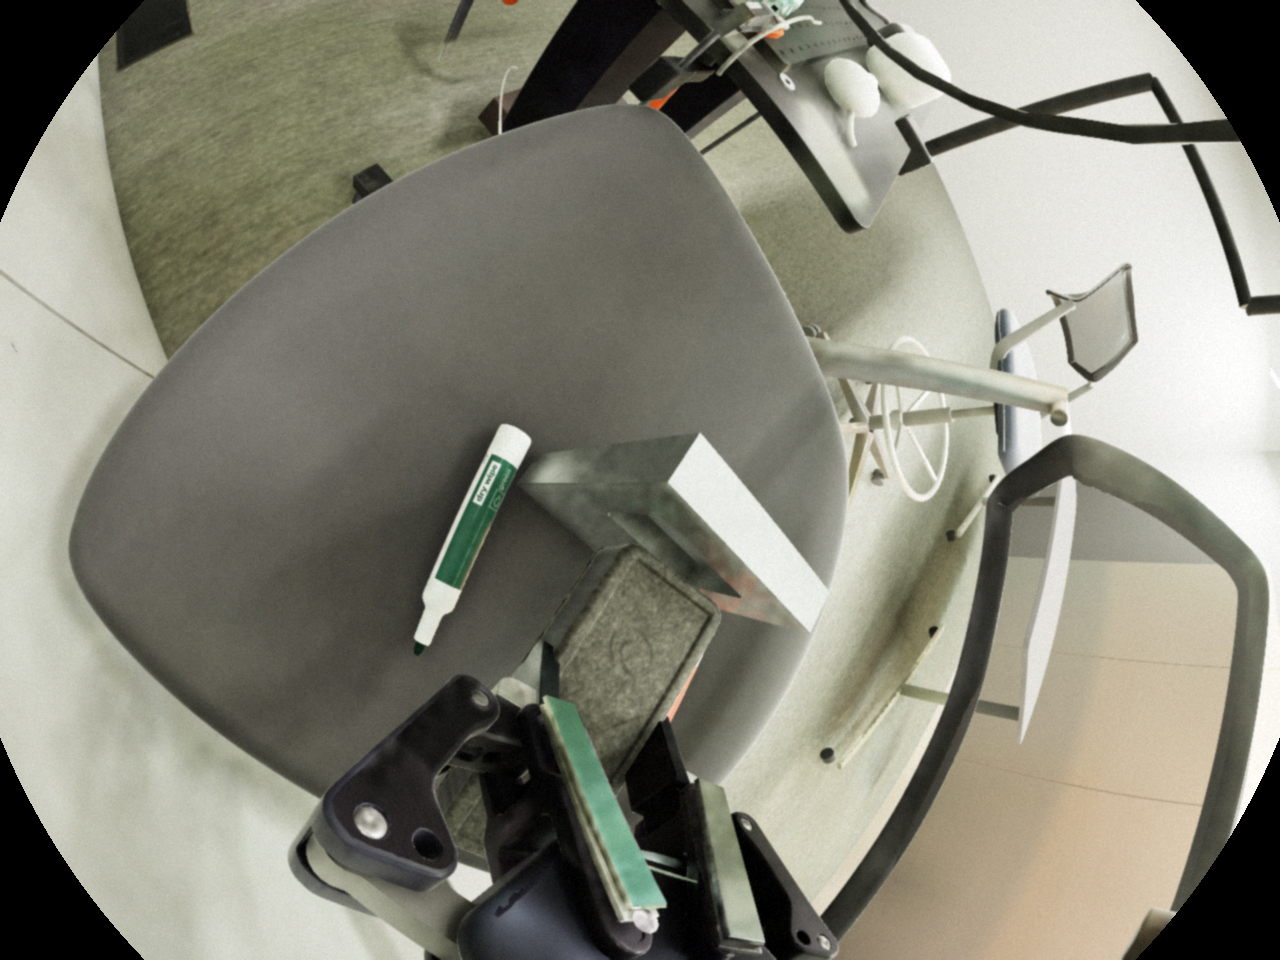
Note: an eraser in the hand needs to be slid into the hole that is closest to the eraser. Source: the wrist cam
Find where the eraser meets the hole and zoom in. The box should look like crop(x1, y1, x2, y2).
crop(490, 430, 840, 780)
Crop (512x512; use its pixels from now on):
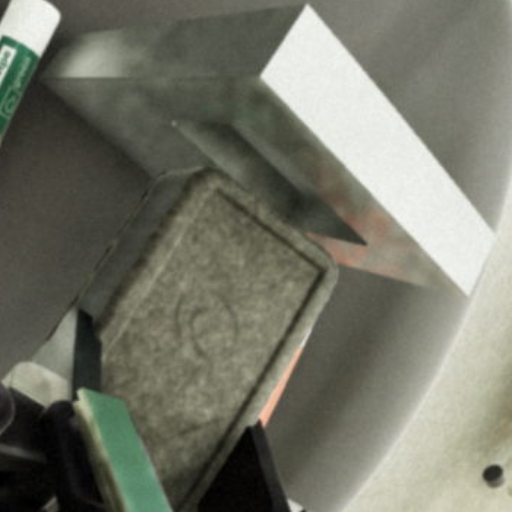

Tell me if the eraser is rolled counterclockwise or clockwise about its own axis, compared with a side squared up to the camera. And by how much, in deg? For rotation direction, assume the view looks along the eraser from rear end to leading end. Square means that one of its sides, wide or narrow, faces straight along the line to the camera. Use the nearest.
25 degrees clockwise

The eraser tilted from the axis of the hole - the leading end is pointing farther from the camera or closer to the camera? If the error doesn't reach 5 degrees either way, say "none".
none

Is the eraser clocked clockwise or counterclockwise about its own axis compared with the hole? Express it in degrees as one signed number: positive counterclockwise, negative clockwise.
11

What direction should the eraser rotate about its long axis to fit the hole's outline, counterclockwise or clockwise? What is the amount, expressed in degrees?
11 degrees clockwise

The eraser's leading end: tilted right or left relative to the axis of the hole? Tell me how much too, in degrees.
1 degree left

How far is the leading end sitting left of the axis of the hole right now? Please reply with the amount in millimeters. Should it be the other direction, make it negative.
0.1

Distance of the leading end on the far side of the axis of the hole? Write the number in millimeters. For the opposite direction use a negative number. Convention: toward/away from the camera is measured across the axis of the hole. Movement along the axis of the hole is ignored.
1.5

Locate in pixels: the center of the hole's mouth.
[270, 184]

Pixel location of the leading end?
[253, 211]

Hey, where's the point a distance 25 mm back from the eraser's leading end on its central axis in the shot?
[205, 290]

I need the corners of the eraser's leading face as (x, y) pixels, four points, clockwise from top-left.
[167, 165], [217, 160], [343, 258], [280, 251]

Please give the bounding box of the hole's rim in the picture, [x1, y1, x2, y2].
[166, 118, 373, 248]

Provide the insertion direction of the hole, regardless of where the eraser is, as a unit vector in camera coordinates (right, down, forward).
[0.53, -0.77, 0.36]

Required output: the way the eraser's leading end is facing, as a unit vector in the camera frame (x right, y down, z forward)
[0.51, -0.77, 0.39]

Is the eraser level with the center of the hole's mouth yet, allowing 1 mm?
No

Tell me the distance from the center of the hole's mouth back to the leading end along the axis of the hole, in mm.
8.5

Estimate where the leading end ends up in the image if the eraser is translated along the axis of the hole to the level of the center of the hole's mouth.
[269, 185]

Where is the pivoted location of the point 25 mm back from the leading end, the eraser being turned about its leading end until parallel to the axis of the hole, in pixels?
[203, 290]
